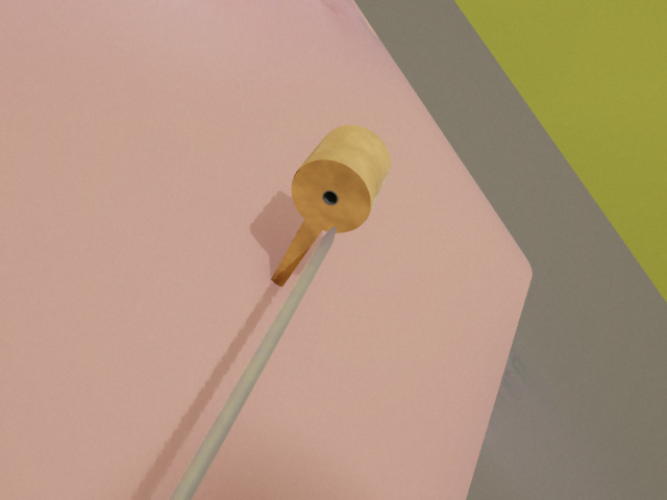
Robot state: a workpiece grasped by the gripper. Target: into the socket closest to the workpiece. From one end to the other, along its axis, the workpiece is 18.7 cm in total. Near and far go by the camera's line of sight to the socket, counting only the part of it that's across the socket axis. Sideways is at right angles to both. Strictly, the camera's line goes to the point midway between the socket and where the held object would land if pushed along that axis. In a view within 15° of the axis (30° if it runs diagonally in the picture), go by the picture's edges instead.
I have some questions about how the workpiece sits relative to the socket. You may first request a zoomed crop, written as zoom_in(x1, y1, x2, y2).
zoom_in(240, 140, 380, 280)
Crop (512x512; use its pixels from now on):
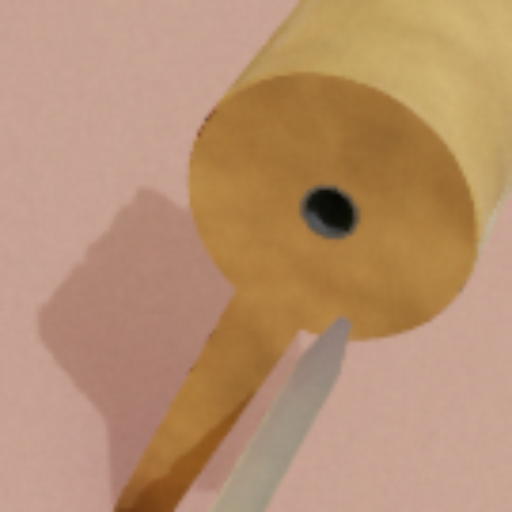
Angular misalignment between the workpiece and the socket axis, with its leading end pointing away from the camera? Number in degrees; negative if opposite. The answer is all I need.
1
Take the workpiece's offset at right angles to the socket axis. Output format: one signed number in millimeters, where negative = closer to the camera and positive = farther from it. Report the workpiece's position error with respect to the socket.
8.3
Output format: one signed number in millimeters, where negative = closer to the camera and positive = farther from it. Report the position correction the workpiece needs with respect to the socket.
-8.3
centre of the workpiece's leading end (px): (343, 323)
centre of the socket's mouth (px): (329, 212)
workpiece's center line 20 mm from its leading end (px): (277, 440)
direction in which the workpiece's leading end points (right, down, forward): [0.29, -0.55, 0.78]
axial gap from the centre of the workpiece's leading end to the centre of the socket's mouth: 2.8 mm
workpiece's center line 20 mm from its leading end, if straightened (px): (275, 442)
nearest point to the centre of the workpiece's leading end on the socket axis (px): (320, 226)
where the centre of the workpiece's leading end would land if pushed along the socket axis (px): (352, 308)
